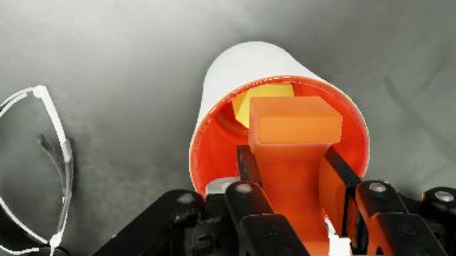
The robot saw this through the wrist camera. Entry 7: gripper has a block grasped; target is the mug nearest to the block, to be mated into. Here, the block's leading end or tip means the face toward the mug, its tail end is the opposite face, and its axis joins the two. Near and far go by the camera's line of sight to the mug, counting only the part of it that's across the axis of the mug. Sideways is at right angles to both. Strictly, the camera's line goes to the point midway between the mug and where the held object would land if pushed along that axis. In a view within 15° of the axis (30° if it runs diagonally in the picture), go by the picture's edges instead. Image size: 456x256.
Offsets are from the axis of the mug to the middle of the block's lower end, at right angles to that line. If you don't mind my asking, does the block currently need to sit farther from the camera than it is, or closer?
farther
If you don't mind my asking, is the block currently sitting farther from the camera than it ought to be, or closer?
closer
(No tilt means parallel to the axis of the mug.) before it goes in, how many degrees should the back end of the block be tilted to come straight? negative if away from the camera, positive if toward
-6°
